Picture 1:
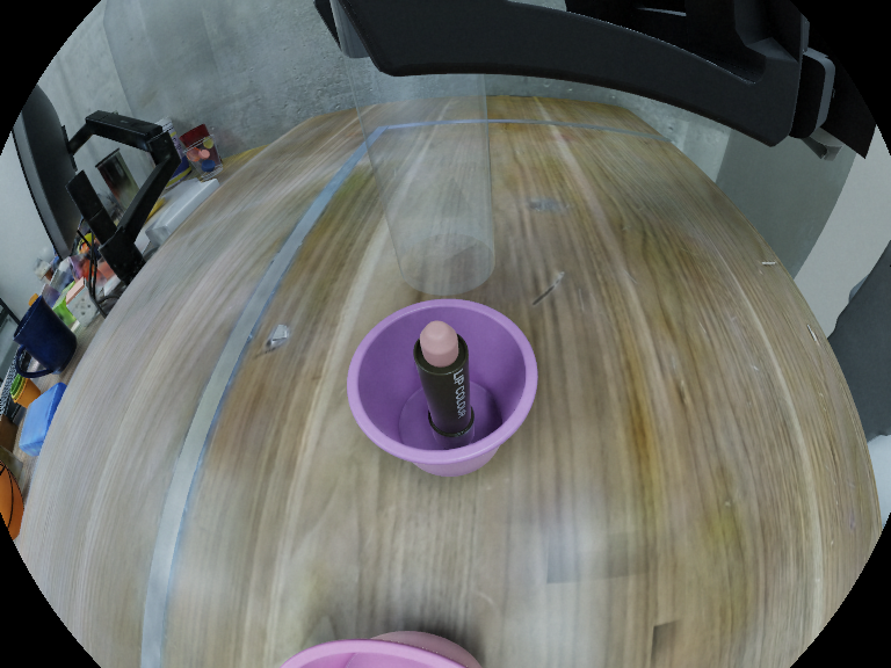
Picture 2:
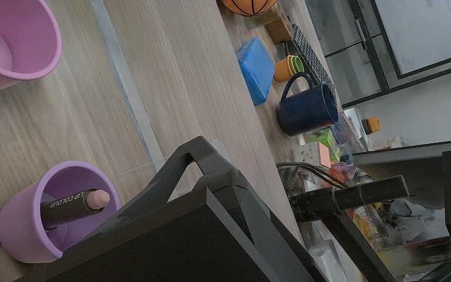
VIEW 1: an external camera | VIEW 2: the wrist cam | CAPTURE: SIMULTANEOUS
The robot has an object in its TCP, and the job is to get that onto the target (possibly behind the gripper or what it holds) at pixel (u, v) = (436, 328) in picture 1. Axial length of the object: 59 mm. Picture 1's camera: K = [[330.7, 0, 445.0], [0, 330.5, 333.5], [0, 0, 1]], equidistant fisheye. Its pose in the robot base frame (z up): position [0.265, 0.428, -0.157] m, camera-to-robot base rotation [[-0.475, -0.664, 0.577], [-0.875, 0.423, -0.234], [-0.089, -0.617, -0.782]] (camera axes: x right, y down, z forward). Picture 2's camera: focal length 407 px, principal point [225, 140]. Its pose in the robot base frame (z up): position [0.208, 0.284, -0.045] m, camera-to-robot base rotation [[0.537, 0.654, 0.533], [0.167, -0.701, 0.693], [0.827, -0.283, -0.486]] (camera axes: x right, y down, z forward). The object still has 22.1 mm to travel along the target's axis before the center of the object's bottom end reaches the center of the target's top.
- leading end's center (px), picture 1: [446, 261]
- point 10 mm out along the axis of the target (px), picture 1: [432, 301]
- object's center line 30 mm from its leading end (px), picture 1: [421, 115]
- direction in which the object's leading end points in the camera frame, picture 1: [0.13, 0.61, 0.78]
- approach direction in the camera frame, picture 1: [0.09, 0.62, 0.78]
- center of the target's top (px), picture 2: [106, 196]
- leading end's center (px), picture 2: [128, 190]
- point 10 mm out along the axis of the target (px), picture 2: [118, 192]
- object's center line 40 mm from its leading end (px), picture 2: [189, 170]
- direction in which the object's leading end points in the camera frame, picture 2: [-0.84, 0.30, 0.45]
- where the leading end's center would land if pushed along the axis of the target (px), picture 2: [100, 199]
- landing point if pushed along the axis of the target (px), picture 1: [454, 329]
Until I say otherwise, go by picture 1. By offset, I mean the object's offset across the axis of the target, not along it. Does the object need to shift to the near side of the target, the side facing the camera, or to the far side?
far
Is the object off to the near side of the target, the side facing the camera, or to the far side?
near
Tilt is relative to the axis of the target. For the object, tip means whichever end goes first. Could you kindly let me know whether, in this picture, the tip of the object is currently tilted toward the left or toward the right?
The tip is tilted toward the right.
